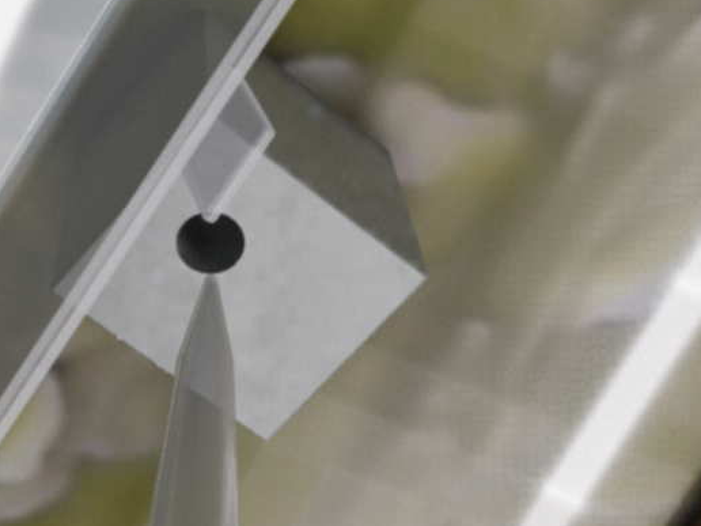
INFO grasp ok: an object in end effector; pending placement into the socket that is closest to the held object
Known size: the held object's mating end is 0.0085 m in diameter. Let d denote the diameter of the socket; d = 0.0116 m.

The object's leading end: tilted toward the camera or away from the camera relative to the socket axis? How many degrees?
7.7 degrees away
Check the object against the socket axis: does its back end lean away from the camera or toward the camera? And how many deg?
7.7 degrees toward
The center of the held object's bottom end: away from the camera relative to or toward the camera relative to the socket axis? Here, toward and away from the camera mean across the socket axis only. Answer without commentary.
Away
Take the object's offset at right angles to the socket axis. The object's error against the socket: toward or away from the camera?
Away
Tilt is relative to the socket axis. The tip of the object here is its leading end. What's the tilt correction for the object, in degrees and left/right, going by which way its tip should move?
1.9° left
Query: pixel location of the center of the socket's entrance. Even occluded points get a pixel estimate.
(210, 243)
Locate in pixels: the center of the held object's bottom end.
(210, 279)
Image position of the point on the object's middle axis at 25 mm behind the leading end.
(207, 336)
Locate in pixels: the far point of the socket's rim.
(211, 274)
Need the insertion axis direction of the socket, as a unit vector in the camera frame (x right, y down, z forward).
[0.00, -0.36, 0.93]
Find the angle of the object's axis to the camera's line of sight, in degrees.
20.3
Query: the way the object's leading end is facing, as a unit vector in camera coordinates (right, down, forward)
[0.04, -0.23, 0.97]
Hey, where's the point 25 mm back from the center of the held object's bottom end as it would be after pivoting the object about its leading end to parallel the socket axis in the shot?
(212, 356)
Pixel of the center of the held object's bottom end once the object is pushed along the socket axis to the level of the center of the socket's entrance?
(210, 275)
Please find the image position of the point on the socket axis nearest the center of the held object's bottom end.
(210, 246)
